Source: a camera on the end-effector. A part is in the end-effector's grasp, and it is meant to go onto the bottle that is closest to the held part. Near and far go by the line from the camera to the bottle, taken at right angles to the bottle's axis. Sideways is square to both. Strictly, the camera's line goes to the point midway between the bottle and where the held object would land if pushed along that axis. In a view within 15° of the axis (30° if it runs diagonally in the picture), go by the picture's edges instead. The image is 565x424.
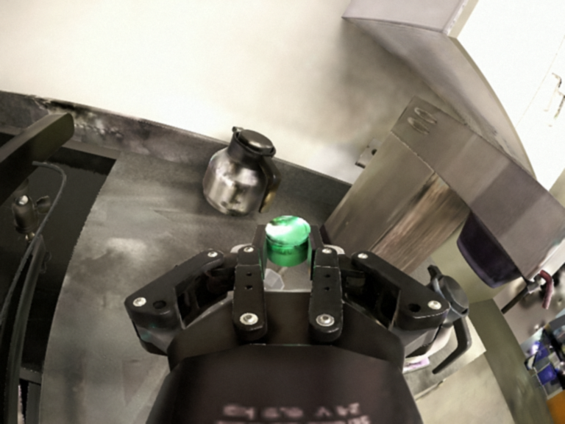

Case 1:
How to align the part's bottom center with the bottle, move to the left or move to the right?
right
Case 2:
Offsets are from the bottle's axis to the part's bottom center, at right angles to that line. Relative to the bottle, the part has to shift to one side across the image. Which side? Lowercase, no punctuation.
right
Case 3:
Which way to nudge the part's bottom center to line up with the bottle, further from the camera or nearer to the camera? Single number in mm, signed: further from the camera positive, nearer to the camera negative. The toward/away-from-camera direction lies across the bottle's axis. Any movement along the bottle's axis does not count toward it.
-3.8
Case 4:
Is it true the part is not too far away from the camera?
No
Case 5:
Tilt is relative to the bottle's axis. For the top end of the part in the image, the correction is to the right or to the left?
right
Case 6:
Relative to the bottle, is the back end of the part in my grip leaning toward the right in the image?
No
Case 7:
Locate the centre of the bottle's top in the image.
(269, 281)
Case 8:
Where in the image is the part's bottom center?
(287, 251)
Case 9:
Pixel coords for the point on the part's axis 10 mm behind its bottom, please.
(287, 240)
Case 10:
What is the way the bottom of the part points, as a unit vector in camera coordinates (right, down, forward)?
[0.01, 0.82, 0.57]
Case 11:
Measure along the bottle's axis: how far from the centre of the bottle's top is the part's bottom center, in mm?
30.8 mm
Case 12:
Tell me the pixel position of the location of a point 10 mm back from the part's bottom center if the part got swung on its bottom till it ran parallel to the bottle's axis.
(294, 241)
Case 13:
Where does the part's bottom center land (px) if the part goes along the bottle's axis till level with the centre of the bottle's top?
(269, 276)
